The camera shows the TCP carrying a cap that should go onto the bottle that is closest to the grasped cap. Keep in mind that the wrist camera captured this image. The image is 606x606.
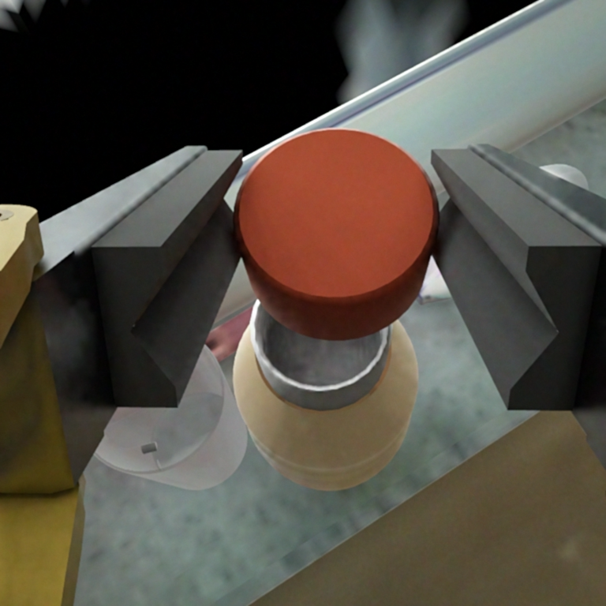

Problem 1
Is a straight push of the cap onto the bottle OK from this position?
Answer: Not yet. Move the cap 4.2 mm to the left and 7.4 mm nearer to the camera. Then guide it straight on.
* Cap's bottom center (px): (336, 255)
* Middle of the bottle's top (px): (320, 324)
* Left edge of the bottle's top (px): (249, 326)
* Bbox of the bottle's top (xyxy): [249, 260, 392, 393]
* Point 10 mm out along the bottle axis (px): (319, 309)
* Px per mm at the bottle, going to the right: 4.0
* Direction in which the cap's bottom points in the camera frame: [0.06, 0.38, 0.92]
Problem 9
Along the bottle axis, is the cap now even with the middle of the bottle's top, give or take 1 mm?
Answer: No
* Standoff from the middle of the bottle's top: 23.4 mm
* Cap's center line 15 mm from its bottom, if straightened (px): (336, 221)
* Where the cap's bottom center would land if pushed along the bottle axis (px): (336, 296)
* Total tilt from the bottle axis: 1°
